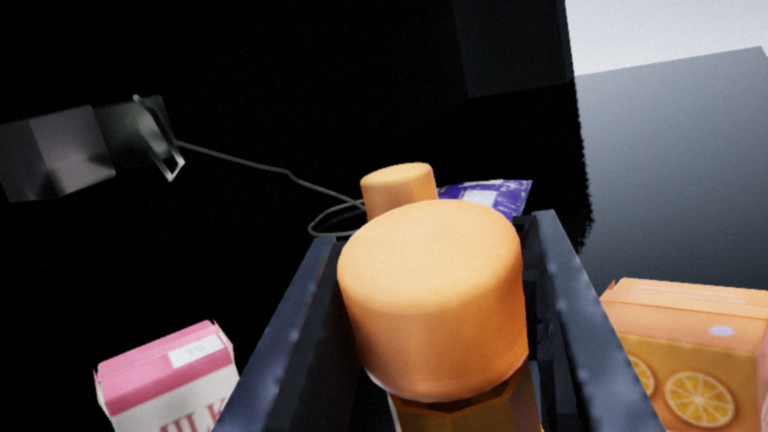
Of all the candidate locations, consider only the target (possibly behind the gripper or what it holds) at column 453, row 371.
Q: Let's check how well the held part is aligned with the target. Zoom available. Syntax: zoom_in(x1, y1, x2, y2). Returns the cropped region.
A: zoom_in(280, 102, 610, 432)
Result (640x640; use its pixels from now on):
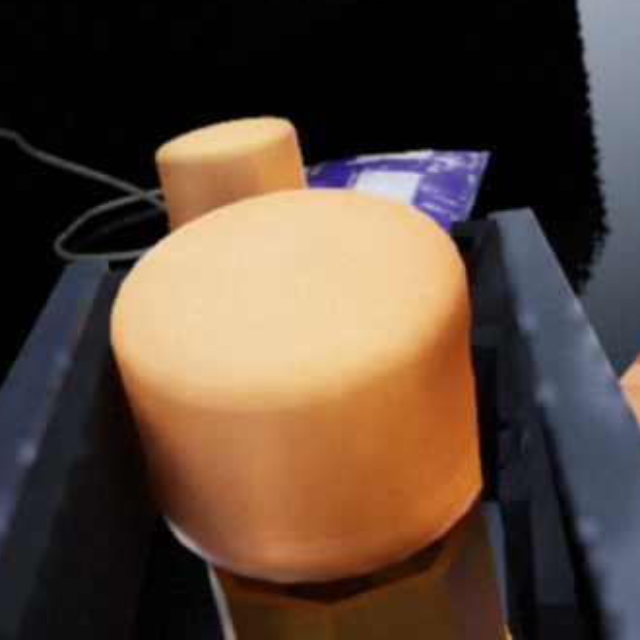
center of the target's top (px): (336, 521)
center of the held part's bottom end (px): (318, 446)
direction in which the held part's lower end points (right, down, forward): [0.22, 0.83, 0.52]
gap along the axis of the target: 5.8 mm
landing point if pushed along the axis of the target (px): (330, 501)
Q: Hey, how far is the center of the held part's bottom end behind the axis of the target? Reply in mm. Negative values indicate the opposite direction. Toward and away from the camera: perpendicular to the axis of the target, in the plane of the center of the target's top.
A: 3.6
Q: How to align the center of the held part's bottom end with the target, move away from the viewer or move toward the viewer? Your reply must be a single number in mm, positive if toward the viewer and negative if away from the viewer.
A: 3.6
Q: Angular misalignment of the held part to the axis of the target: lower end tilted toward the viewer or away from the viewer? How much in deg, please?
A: away, 14 deg
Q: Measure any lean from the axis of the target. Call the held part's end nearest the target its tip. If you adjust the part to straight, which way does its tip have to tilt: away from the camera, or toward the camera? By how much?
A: Toward the camera, 14 degrees
